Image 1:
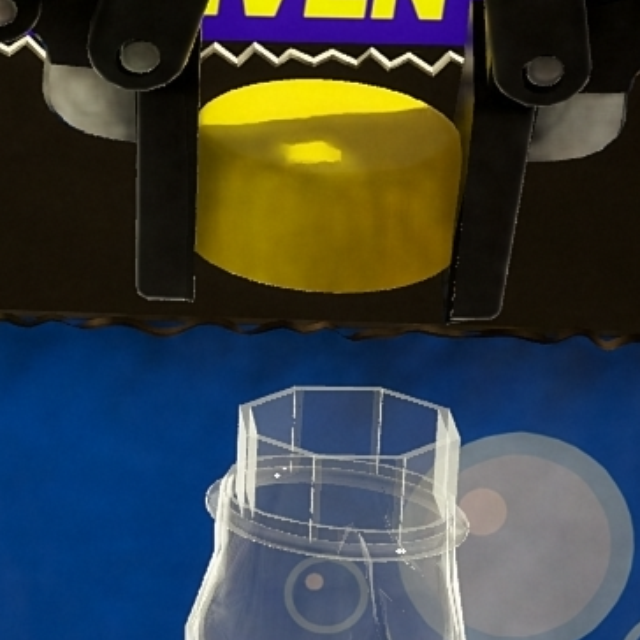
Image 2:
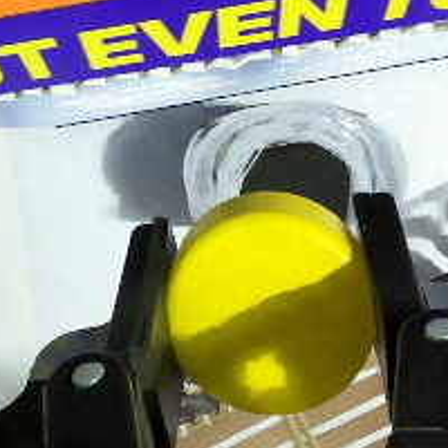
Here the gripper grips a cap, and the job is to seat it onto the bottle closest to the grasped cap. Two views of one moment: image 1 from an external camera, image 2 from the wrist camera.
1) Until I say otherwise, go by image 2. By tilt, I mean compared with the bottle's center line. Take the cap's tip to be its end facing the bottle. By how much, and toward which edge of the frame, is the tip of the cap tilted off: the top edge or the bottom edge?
7° toward the top edge
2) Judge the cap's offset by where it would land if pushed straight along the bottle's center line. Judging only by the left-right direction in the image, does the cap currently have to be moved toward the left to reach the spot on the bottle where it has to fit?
No
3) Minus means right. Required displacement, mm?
-4.2 mm
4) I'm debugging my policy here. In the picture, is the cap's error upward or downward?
Downward
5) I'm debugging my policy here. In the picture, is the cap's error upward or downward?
Downward
